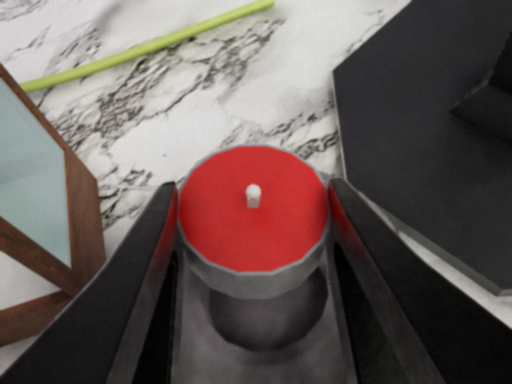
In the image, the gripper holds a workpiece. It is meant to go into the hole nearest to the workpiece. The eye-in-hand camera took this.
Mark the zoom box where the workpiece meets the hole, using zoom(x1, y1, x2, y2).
zoom(110, 74, 420, 384)
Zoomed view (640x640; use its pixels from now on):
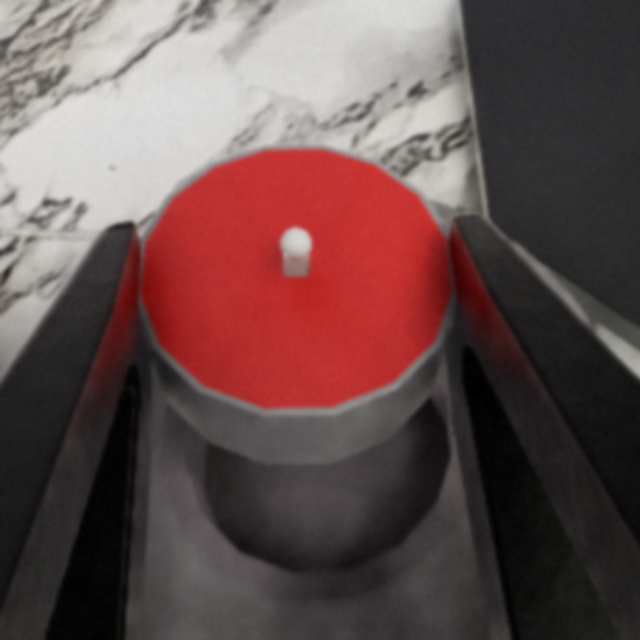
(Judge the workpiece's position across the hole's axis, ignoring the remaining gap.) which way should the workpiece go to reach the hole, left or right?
left
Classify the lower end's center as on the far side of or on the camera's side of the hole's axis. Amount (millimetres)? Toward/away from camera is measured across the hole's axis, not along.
Far side, 6 mm
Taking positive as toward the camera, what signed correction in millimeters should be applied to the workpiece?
+6 mm
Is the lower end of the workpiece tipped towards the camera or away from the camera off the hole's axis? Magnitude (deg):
Towards, 0.7°
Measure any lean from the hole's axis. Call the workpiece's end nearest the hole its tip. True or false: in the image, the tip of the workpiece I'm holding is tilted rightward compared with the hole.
False
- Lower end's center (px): [296, 324]
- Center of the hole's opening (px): [316, 431]
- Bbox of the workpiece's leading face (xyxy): [150, 208, 445, 465]
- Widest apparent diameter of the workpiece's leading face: 296 px
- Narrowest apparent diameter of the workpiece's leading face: 257 px
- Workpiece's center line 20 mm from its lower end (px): [295, 236]
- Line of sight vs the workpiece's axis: 29.6°
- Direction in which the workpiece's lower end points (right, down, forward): [0.00, 0.57, 0.82]
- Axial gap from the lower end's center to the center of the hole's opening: 22 mm
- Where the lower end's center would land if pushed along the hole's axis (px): [317, 389]
